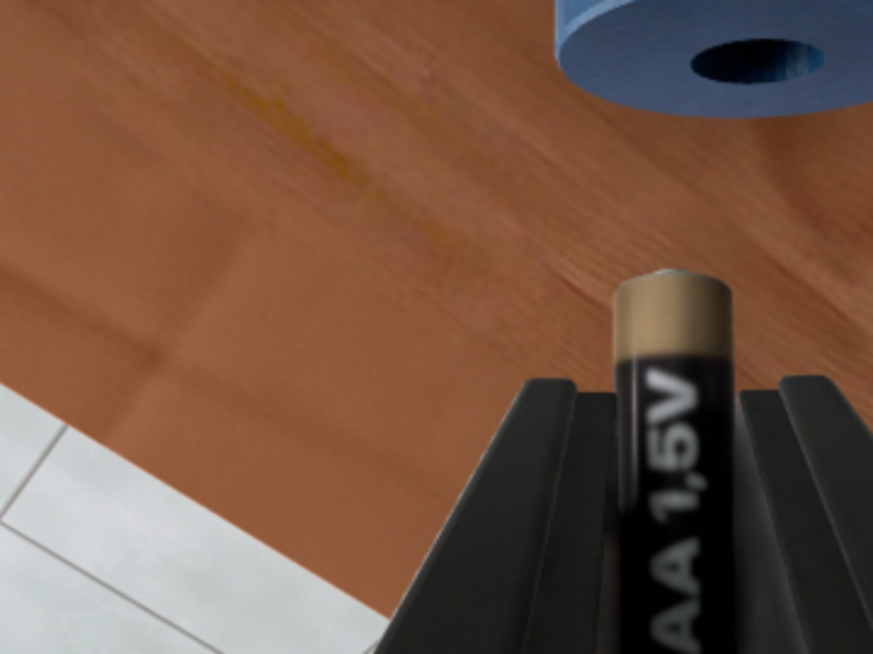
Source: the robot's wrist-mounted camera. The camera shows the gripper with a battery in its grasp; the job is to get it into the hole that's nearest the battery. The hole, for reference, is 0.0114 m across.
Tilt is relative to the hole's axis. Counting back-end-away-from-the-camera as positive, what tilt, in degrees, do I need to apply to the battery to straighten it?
13 degrees
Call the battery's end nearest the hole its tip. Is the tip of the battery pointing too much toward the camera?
No
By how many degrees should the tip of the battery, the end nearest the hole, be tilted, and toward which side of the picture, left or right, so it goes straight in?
2° to the right
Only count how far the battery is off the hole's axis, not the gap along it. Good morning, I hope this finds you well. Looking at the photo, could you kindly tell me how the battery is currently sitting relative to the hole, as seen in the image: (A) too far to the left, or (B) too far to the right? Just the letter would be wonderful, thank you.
A
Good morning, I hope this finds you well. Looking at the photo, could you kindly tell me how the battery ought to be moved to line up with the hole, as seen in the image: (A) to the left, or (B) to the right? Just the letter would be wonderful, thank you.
B
